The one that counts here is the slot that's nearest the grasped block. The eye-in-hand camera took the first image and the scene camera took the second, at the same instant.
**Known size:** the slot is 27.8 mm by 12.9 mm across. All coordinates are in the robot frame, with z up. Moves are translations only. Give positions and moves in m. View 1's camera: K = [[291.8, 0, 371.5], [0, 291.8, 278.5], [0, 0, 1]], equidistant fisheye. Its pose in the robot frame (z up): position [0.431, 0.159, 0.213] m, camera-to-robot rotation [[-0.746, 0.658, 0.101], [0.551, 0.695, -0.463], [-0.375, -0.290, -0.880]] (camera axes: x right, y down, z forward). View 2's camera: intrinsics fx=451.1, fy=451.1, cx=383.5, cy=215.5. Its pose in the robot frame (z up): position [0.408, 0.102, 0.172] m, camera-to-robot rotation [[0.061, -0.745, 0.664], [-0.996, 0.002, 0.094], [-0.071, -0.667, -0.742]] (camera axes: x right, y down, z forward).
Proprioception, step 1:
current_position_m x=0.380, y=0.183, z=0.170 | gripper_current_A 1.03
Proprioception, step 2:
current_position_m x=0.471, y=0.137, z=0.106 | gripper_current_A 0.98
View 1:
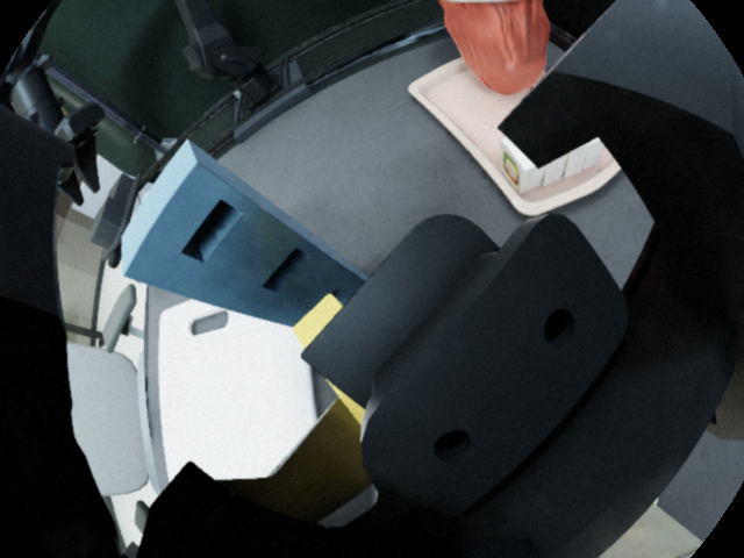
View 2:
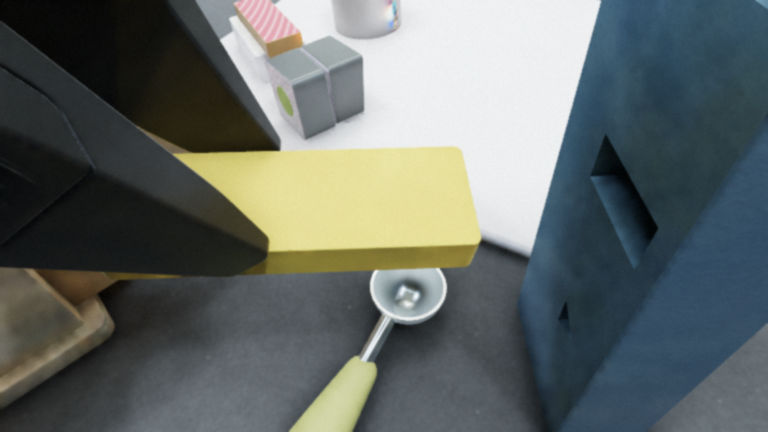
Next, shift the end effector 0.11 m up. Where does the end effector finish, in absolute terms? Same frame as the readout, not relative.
x=0.471, y=0.137, z=0.216
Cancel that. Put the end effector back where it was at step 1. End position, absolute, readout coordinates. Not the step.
x=0.380, y=0.183, z=0.170
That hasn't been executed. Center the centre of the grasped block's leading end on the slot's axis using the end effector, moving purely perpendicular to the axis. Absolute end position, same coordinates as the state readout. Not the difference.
x=0.471, y=0.137, z=0.106
